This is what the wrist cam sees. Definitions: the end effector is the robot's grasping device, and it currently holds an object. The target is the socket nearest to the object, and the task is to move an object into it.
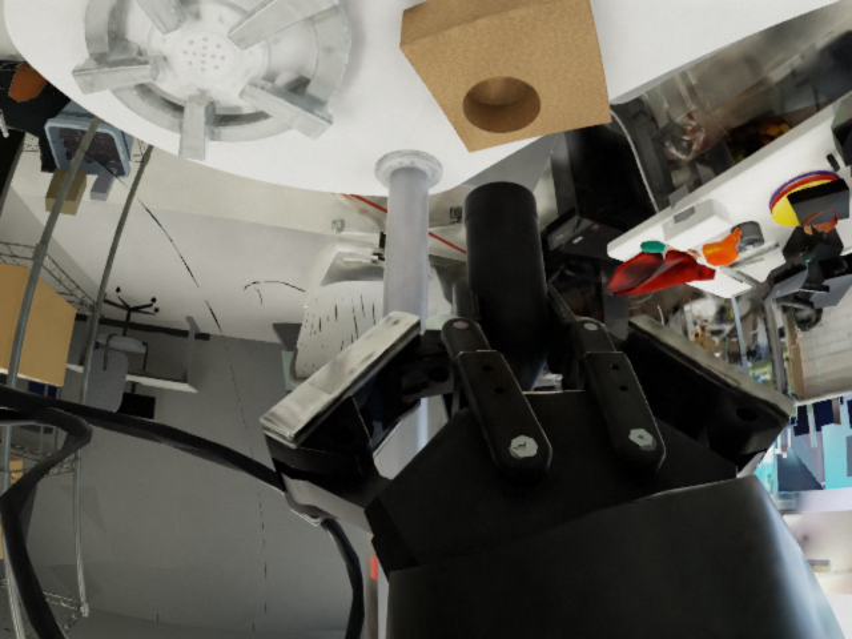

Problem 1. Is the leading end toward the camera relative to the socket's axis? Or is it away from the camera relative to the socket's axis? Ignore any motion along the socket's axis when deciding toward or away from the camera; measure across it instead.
away
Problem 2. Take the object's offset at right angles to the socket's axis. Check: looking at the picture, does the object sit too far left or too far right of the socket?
Too far left
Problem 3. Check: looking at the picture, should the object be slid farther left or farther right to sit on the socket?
Farther right
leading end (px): [499, 200]
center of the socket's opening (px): [501, 106]
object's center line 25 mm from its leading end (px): [503, 251]
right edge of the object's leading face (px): [535, 197]
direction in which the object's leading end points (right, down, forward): [0.00, -0.96, 0.29]
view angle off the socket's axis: 44.0°
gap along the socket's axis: 3.45 cm
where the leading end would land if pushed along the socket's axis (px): [493, 142]
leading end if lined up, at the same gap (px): [510, 167]
